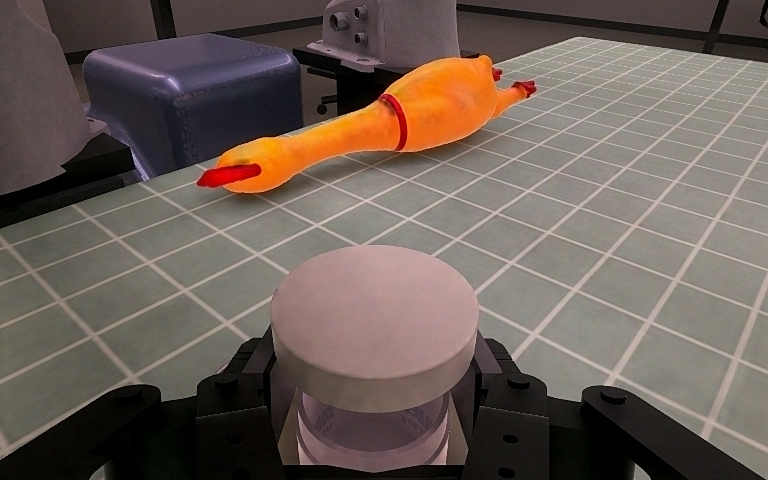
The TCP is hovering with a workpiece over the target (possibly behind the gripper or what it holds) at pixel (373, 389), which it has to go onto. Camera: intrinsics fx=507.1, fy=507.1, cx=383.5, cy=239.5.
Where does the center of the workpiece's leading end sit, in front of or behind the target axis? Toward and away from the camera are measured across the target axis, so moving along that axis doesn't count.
in front
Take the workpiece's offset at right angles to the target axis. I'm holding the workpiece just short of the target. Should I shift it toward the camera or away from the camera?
I should shift it away from the camera.
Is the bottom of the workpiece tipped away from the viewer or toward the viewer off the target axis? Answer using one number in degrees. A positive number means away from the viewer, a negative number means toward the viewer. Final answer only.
-0.2
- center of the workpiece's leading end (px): (374, 332)
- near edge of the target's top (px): (372, 457)
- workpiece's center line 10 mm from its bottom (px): (375, 303)
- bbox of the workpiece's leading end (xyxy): [274, 275, 473, 413]
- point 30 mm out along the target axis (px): (374, 311)
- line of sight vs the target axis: 41.9°
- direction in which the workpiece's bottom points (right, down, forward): [-0.02, 0.85, 0.52]
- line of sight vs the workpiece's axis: 48.1°
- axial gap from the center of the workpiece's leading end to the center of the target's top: 25.3 mm
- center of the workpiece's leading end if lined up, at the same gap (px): (373, 324)
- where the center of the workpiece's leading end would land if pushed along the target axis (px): (374, 397)
